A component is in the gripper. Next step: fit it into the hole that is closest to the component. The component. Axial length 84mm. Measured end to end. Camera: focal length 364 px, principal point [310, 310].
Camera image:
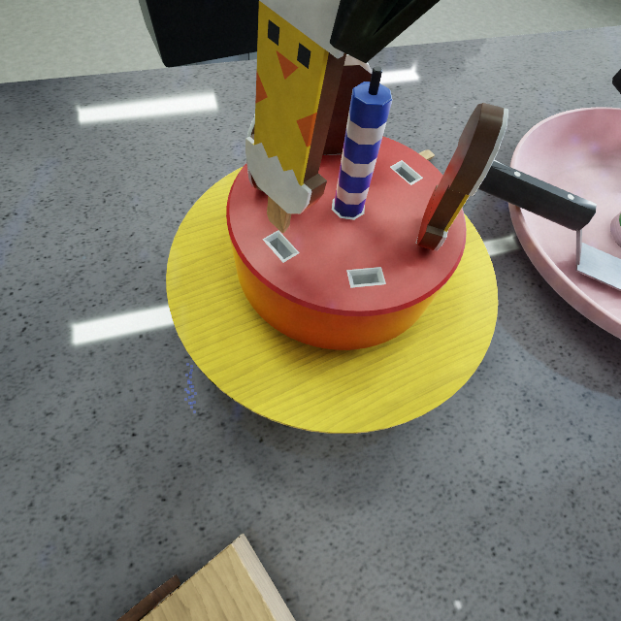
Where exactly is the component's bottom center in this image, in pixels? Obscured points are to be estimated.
[277, 226]
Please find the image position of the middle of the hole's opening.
[280, 246]
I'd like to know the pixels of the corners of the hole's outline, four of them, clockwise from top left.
[266, 239], [277, 233], [295, 252], [283, 259]
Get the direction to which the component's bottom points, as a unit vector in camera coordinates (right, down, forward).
[-0.17, 0.44, 0.88]
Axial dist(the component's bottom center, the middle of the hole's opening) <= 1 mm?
no
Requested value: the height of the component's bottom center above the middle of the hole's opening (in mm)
15.0 mm
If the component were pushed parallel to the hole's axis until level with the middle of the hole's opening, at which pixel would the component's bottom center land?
[277, 251]
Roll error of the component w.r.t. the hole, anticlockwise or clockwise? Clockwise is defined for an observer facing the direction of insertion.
anticlockwise
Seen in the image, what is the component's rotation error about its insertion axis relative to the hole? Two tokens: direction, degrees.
anticlockwise 7
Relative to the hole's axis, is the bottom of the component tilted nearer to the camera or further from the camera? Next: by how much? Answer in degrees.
further, 1°
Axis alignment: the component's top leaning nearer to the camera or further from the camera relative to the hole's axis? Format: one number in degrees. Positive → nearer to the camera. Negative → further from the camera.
+1
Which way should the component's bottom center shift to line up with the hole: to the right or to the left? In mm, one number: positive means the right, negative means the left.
+1.3
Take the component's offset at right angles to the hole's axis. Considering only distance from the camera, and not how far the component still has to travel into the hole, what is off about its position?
It is too close to the camera
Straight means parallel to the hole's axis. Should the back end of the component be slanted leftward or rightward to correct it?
It should be slanted leftward.
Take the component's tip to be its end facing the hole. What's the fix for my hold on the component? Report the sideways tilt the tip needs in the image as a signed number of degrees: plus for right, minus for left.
6°
